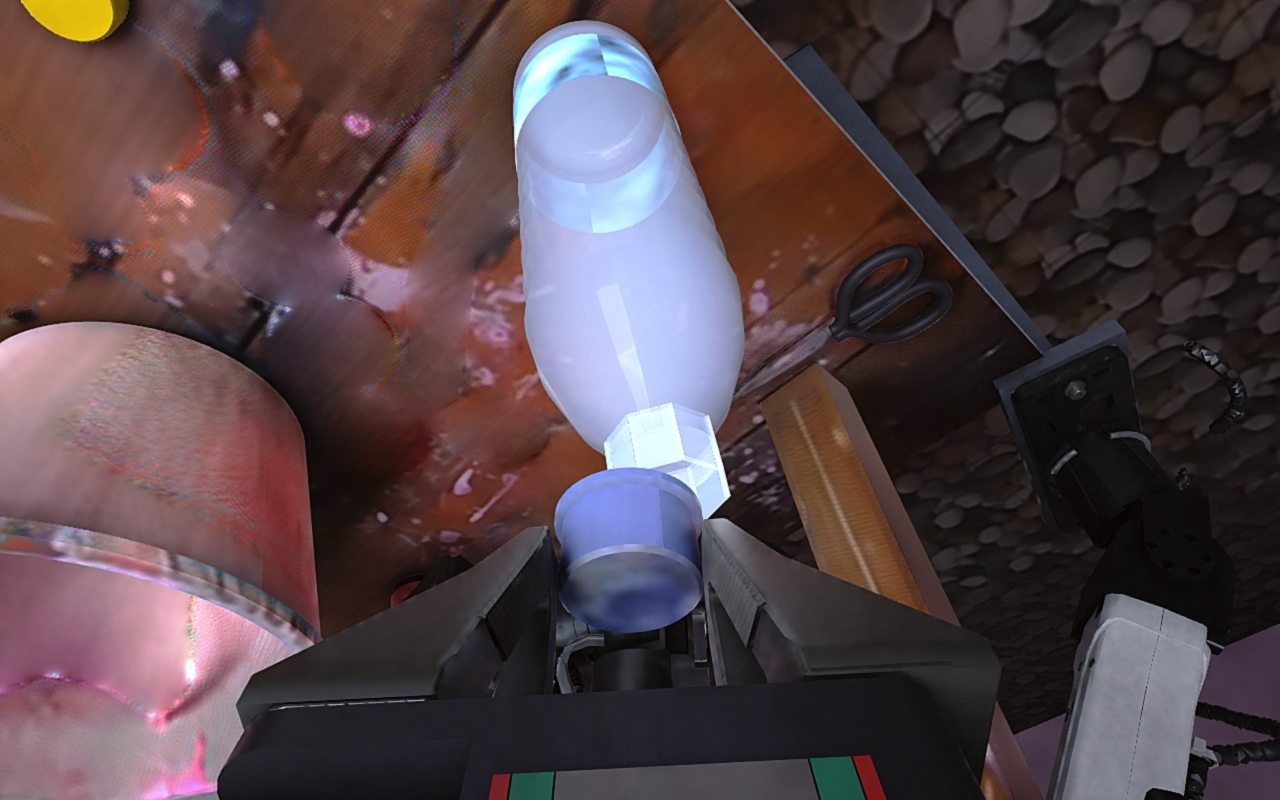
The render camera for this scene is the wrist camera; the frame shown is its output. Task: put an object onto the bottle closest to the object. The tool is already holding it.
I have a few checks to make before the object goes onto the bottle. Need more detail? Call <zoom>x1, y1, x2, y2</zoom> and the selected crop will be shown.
<zoom>470, 420, 790, 740</zoom>
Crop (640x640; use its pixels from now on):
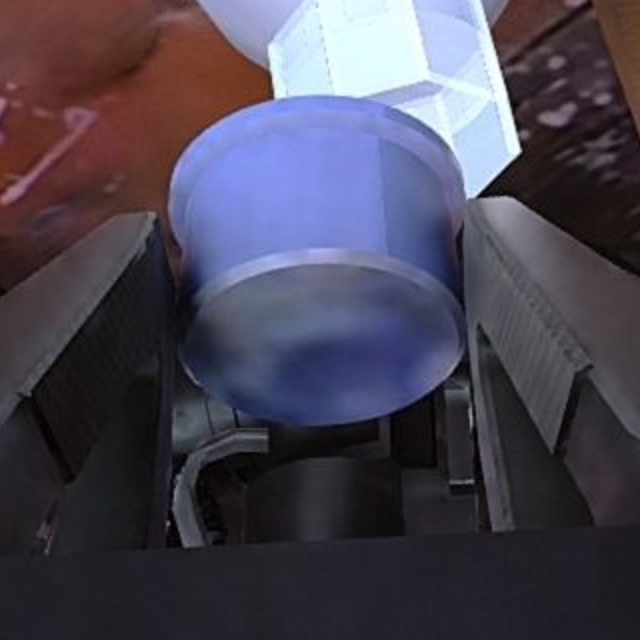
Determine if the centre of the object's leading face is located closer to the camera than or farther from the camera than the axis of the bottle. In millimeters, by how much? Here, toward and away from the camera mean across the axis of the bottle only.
Farther, 1.5 mm
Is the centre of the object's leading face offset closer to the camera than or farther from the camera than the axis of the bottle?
Farther
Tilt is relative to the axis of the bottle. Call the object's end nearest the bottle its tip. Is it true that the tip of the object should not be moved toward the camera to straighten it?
No
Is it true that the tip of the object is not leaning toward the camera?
Yes
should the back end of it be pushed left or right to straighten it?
right
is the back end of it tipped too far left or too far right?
left
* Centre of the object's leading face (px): (317, 197)
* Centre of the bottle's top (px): (403, 152)
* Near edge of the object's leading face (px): (296, 96)
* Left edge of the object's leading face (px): (172, 214)
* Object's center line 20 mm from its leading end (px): (322, 349)
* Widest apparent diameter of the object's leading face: 294 px
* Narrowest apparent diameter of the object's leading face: 192 px
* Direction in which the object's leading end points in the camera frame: [-0.03, -0.65, 0.76]
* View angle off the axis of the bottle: 53°
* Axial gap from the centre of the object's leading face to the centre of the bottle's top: 2.8 mm
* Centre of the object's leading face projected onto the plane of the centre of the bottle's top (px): (314, 177)
